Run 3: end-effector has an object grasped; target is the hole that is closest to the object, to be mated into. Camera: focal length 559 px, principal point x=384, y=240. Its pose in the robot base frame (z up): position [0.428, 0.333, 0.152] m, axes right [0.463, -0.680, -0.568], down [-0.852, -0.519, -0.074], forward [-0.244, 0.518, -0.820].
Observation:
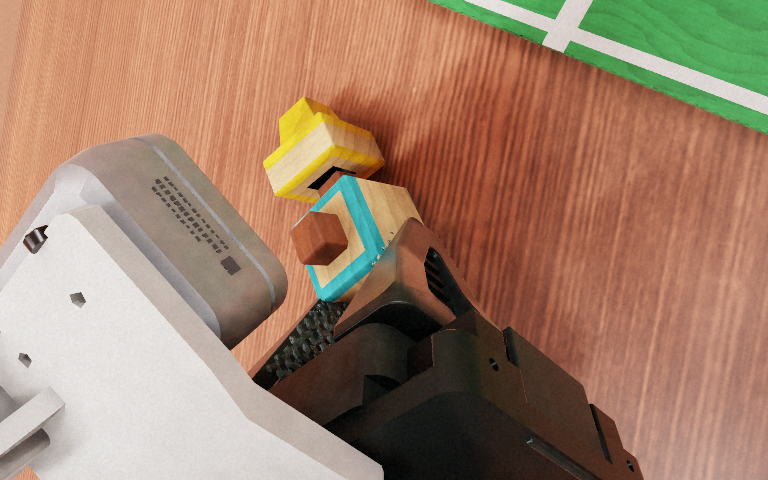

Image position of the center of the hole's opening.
x=332, y=180

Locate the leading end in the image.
x=338, y=181

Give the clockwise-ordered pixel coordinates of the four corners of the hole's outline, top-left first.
x=306, y=187, x=333, y=165, x=357, y=172, x=331, y=193

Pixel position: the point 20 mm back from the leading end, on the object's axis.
x=357, y=226

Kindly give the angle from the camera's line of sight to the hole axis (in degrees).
62°

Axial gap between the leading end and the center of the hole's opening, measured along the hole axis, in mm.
1.8 mm

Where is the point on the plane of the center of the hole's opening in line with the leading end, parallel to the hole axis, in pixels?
x=336, y=177

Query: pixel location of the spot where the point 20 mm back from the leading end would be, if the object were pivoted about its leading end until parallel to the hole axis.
x=358, y=228

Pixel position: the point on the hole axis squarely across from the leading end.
x=333, y=184

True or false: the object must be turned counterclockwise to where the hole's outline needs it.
False

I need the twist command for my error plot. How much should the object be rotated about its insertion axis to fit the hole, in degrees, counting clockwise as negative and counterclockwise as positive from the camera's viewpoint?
-7°

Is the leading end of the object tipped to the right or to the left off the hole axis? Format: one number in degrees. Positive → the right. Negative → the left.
0

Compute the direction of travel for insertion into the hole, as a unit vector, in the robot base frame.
[0.47, 0.88, 0.00]

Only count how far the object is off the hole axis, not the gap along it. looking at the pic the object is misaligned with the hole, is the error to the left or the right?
to the right

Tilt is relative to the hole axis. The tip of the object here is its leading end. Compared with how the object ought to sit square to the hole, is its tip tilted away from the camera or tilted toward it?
Away from the camera

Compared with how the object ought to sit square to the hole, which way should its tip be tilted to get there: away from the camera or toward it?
Toward it

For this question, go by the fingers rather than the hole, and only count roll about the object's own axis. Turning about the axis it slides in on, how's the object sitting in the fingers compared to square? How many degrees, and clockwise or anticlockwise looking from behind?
6 degrees anticlockwise

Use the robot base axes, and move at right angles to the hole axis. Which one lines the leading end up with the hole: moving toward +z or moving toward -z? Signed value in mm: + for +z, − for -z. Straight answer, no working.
0.8

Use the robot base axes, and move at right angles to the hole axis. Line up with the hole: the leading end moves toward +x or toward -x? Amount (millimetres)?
-x, 1.5 mm

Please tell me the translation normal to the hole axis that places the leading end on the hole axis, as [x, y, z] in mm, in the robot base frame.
[-1.5, 0.8, 0.8]

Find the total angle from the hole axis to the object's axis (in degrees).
5°
